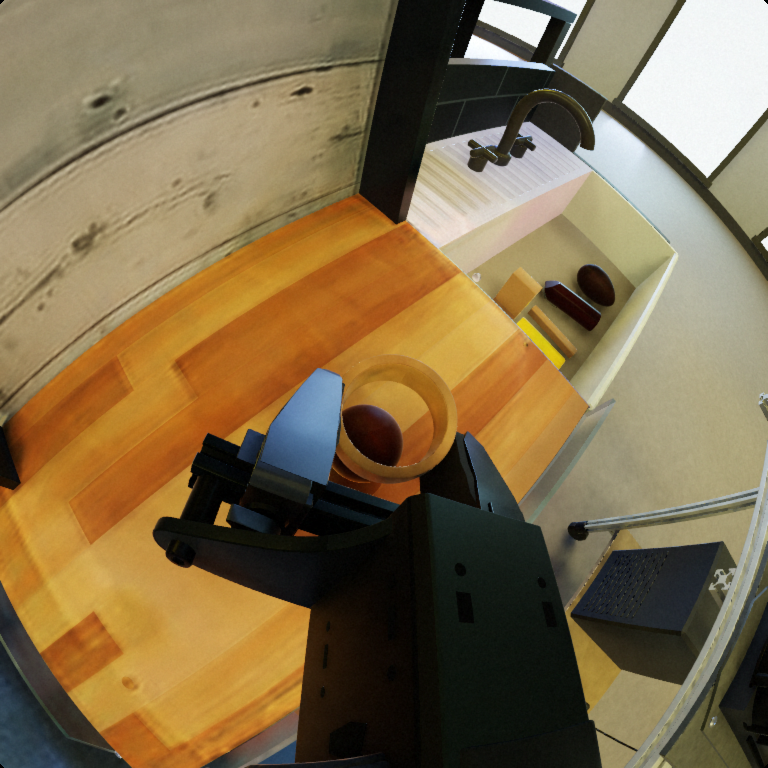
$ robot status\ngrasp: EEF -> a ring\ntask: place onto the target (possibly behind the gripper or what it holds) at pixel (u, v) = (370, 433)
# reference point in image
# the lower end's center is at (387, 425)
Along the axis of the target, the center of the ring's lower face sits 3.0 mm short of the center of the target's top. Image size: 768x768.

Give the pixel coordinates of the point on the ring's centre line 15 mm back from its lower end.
(396, 413)
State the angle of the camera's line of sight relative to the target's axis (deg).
17°
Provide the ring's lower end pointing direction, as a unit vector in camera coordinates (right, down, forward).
[-0.17, 0.36, 0.92]
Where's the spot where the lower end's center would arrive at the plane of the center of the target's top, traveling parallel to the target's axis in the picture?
(385, 427)
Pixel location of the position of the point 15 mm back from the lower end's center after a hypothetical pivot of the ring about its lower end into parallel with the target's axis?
(396, 412)
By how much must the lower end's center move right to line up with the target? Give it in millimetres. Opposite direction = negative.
-6
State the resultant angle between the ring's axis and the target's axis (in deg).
1°
